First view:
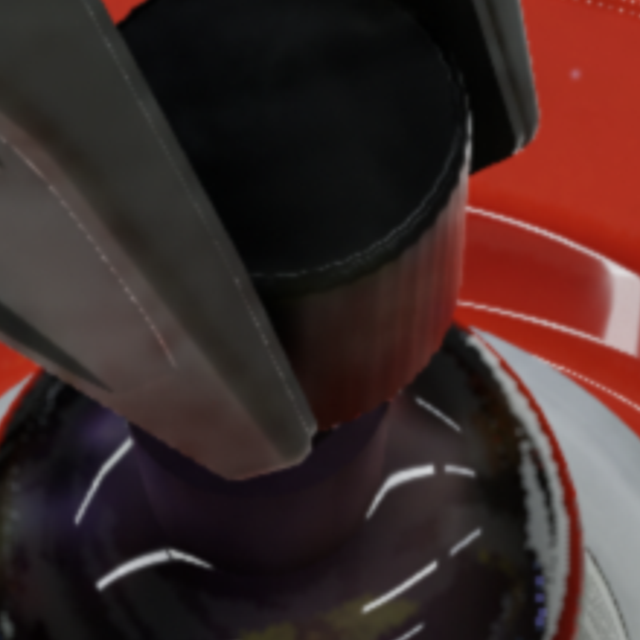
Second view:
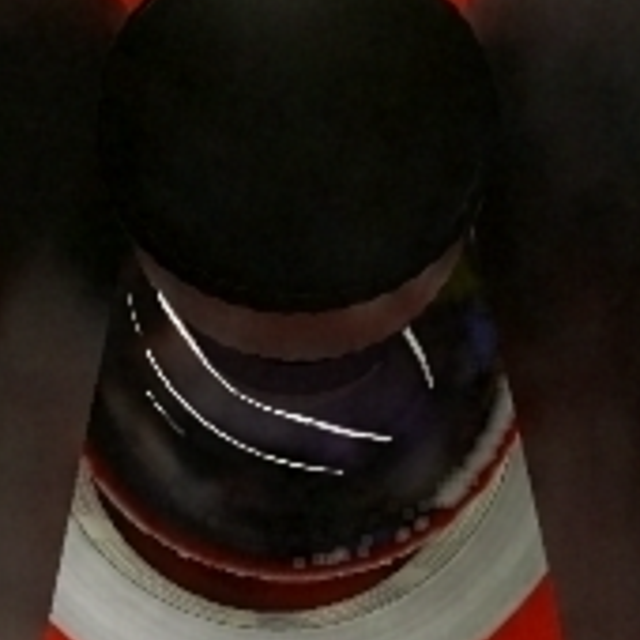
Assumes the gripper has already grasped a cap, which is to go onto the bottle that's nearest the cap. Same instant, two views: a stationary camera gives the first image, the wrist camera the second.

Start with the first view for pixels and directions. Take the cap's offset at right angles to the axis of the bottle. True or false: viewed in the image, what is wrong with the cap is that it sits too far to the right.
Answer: True
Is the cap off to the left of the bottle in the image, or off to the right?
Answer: It's off to the right.
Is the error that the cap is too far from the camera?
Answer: No
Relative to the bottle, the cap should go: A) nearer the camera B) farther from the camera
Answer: B
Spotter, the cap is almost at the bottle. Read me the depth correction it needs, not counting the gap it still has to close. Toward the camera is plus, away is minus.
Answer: -2 mm
